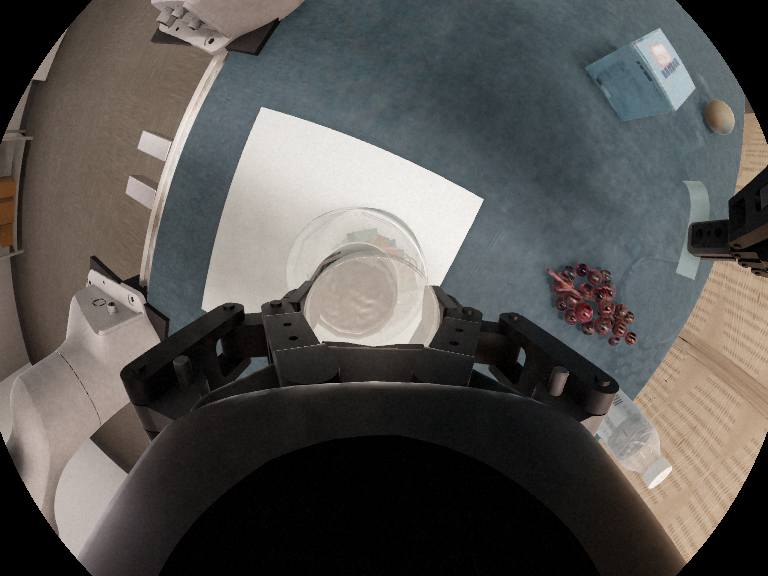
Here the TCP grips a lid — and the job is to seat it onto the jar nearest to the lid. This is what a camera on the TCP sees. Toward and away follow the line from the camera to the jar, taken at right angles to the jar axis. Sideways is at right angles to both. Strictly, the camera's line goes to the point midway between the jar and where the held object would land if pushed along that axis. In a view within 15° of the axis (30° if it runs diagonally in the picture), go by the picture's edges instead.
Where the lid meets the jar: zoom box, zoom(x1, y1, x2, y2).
zoom(240, 180, 500, 440)
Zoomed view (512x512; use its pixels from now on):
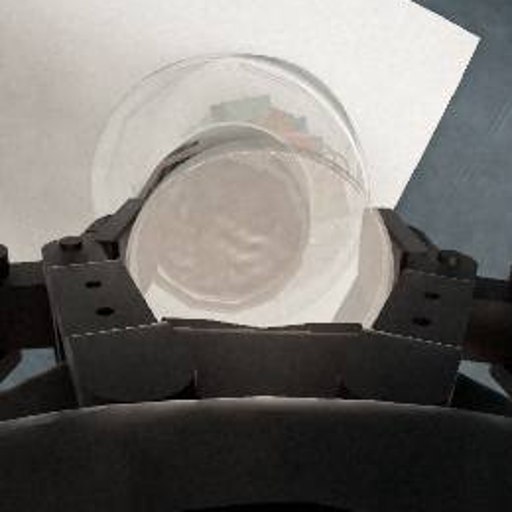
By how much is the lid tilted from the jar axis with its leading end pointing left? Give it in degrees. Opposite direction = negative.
5
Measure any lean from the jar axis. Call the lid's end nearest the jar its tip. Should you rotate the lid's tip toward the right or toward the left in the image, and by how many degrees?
Toward the right, 5°
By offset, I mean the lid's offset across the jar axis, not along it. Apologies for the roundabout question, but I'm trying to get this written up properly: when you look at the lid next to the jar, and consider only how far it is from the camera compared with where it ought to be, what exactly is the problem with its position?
It's too close to the camera
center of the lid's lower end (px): [259, 267]
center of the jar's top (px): [217, 234]
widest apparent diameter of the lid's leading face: 255 px
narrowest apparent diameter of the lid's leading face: 235 px
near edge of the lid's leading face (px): [306, 147]
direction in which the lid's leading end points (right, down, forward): [-0.04, -0.29, 0.96]
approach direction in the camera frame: [0.05, -0.30, 0.95]
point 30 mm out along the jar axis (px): [196, 276]
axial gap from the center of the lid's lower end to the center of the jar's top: 0.0336 m
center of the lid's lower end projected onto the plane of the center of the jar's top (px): [270, 221]
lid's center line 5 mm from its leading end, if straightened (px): [257, 276]
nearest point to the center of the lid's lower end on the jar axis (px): [193, 282]
